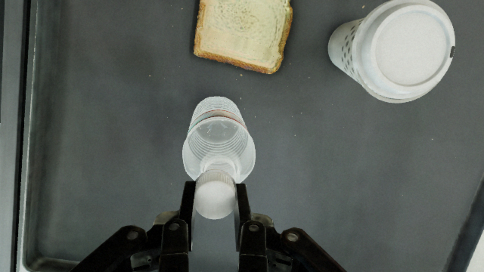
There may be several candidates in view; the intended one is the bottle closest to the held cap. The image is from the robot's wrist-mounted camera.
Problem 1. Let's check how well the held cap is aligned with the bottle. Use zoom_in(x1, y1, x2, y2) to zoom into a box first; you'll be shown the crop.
zoom_in(170, 140, 270, 240)
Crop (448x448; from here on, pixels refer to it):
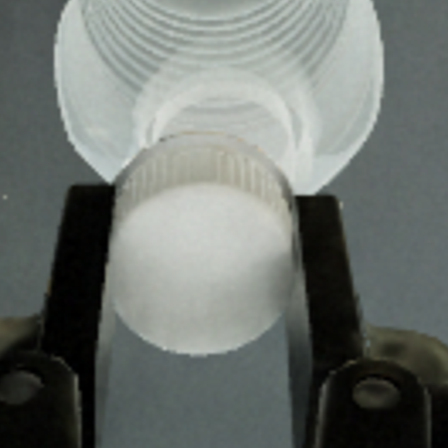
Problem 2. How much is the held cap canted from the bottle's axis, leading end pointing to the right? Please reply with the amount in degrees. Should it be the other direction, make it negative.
-1
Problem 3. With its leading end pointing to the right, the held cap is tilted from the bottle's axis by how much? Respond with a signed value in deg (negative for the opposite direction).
-1
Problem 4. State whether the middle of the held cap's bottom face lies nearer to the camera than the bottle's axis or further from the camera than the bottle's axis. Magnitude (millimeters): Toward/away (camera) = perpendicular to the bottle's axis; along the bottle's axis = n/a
Further, 2.0 mm
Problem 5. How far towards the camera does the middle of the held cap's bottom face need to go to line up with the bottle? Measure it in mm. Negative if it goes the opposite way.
+2.0
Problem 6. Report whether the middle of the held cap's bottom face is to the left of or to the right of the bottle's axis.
Left
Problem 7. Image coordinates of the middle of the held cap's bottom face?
(200, 217)
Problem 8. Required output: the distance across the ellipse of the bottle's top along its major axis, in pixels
147 px
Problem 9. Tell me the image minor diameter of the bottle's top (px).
134 px
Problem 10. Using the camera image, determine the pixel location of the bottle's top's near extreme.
(223, 95)
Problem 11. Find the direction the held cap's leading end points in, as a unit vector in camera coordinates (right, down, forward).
[-0.09, -0.29, 0.95]
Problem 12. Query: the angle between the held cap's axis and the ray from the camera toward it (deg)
26 degrees
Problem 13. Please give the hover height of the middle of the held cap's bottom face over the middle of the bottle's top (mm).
14.6 mm
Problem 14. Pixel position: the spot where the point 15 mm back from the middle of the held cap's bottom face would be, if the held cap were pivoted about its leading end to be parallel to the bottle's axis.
(200, 265)
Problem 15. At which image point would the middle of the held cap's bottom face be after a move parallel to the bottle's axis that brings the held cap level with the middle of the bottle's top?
(201, 177)
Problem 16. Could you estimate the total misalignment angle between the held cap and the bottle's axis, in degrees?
2 degrees
